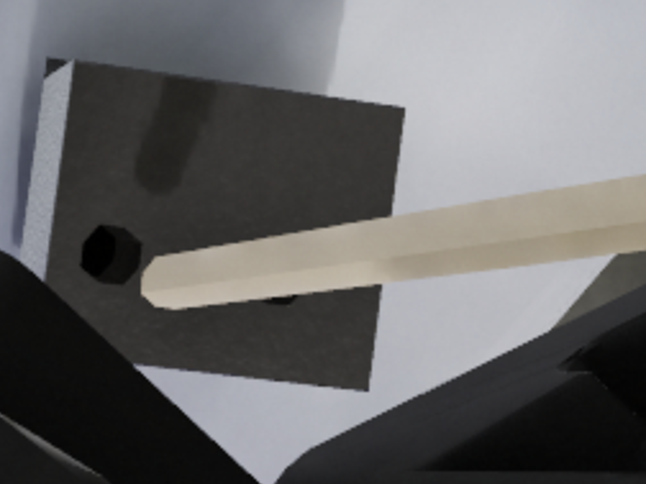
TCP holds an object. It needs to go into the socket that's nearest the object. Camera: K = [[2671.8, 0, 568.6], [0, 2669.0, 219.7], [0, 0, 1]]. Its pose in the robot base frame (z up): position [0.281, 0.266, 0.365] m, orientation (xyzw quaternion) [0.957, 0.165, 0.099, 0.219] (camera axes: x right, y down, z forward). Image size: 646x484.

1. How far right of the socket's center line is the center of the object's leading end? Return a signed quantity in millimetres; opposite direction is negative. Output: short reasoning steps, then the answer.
Leading end at (162, 283), socket at (111, 255)
Gap along the axis ≈ 20.2 mm
Pushed straight in, it lands at (145, 278)
Its miss has a component of 34.2 px right
Scale that way ≈ 8.24 px/mm
Offset = 34.2 / 8.24 = 4.2 mm
Answer: 4.2
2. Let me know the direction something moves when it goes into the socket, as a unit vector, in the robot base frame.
[0.02, -0.46, -0.89]
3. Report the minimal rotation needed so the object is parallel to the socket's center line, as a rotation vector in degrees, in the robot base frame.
[8, -10, 5]
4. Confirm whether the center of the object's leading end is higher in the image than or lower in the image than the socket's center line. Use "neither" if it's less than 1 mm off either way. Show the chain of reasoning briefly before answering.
Leading end at (162, 283), socket at (111, 255)
Gap along the axis ≈ 20.2 mm
Pushed straight in, it lands at (145, 278)
Its miss has a component of 23.4 px down in the image
Scale that way ≈ 8.16 px/mm
Offset = 23.4 / 8.16 = 2.9 mm
Answer: lower
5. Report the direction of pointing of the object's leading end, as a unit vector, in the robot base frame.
[-0.18, -0.57, -0.80]
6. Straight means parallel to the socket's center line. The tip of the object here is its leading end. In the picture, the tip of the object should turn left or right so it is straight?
right
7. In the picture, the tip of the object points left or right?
left
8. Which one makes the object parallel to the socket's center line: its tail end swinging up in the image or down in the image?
down
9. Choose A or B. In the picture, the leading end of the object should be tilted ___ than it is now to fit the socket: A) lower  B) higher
B
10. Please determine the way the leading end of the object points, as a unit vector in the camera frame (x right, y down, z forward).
[-0.47, 0.07, 0.88]
